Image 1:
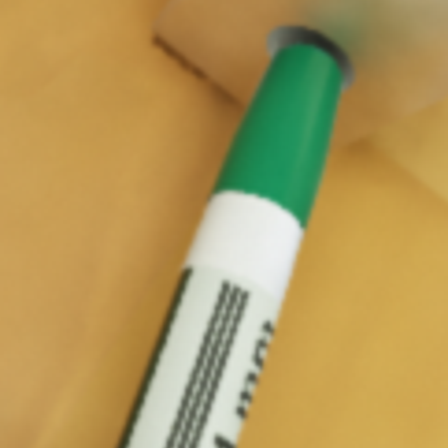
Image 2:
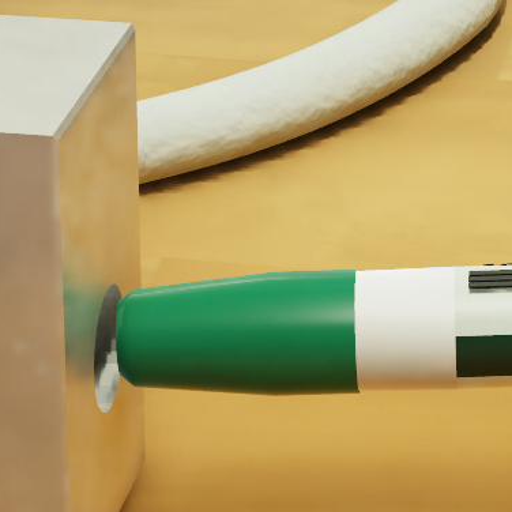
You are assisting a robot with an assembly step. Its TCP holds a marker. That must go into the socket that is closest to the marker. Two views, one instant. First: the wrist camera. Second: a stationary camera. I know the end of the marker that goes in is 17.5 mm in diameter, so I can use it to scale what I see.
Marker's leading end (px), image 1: [310, 63]
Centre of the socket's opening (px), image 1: [309, 60]
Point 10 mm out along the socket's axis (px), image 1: [287, 99]
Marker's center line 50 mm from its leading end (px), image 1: [220, 301]
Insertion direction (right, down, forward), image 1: [0.45, -0.74, 0.50]
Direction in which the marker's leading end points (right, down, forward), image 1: [0.32, -0.80, 0.50]
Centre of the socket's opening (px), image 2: [109, 348]
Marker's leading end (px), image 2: [120, 338]
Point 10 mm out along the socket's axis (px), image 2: [177, 353]
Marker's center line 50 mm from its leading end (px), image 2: [470, 330]
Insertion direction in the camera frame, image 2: [-0.99, -0.07, 0.15]
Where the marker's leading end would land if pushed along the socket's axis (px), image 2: [108, 337]
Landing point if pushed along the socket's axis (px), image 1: [313, 56]
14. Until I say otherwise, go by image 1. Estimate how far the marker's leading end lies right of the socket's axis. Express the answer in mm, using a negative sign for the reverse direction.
0.3
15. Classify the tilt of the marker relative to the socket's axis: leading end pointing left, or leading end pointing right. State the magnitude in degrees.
Left, 8°
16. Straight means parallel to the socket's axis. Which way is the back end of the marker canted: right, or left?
It's canted right.
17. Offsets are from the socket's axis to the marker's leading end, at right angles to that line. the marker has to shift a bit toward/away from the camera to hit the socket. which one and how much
away, 1.7 mm
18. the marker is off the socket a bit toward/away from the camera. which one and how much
toward, 1.7 mm
